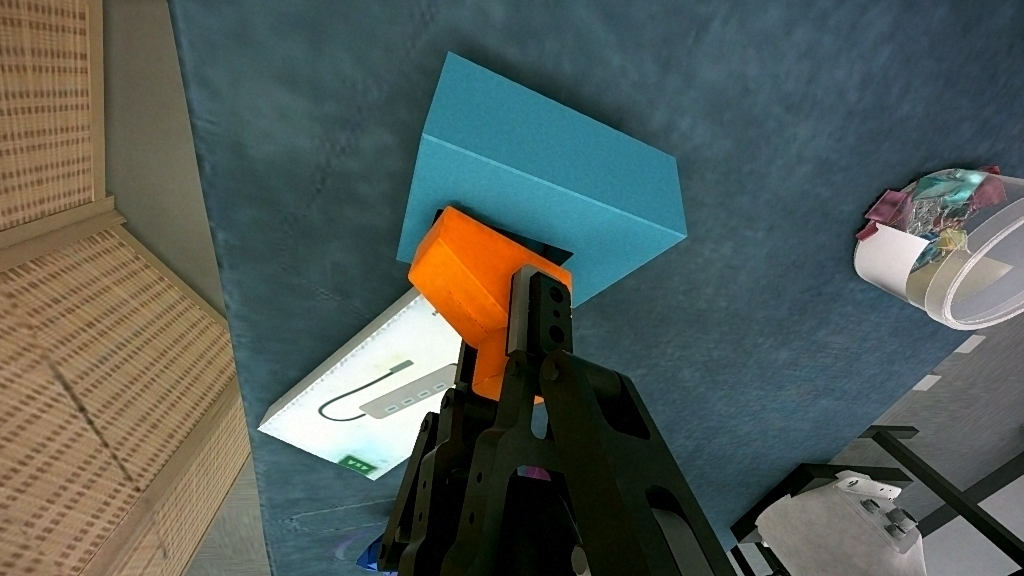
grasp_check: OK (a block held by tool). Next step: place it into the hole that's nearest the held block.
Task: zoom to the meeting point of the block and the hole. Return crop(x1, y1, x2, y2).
crop(300, 120, 670, 490)
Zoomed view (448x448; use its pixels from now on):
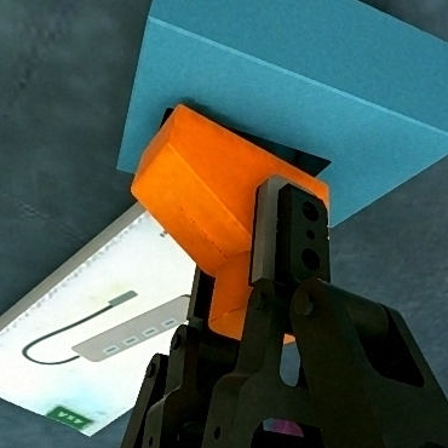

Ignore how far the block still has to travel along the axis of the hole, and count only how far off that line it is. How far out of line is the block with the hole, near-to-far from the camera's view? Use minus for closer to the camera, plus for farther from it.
-7.0 mm

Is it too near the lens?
Yes

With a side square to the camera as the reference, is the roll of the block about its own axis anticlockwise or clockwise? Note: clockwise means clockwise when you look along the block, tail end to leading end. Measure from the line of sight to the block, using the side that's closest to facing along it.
Clockwise

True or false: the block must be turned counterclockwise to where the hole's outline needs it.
True

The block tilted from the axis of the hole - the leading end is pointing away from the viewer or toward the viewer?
Away

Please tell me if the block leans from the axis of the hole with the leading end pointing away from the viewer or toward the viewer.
Away
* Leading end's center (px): [237, 169]
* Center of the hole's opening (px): [239, 157]
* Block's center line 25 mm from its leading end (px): [228, 225]
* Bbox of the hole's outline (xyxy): [150, 106, 332, 195]
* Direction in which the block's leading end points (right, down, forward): [0.10, -0.80, 0.59]

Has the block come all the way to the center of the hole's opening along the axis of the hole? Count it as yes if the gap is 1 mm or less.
No
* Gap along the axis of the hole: 10.1 mm
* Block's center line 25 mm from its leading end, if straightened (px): [228, 231]
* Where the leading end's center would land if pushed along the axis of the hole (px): [240, 147]
